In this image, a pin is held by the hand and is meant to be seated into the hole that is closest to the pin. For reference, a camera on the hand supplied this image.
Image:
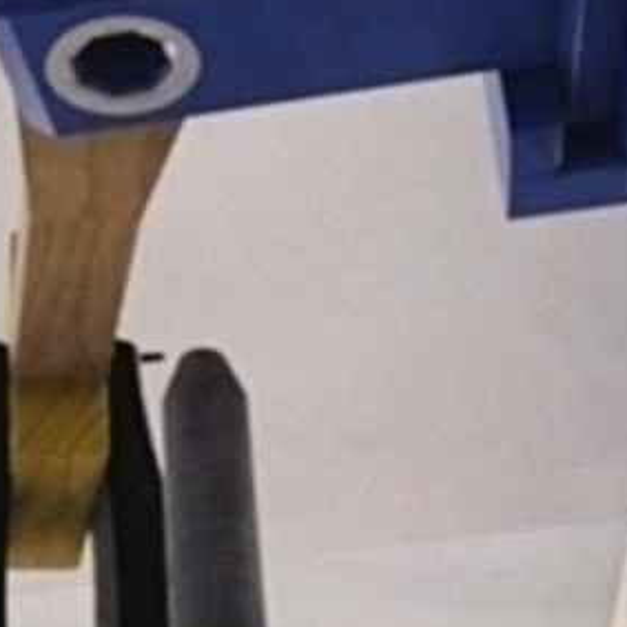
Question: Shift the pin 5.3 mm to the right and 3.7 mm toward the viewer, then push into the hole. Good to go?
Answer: No. That move goes the wrong way. Tilt the pin's rear end 11° away from the viewer, pivoting on its leading end. Shift the pin 5.3 mm to the left and 3.7 mm toward the viewer. Then push it straight in.
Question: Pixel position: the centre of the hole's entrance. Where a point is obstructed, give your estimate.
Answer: [122, 66]
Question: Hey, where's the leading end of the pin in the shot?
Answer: [201, 360]
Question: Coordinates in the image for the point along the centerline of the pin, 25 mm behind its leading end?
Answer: [216, 594]
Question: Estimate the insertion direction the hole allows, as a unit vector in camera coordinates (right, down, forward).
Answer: [-0.07, -0.92, 0.40]
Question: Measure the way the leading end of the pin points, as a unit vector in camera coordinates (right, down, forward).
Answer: [-0.04, -0.82, 0.57]
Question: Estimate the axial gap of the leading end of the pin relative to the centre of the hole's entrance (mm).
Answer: 30.9 mm
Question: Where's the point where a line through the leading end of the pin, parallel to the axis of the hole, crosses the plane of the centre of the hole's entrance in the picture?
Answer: [178, 86]
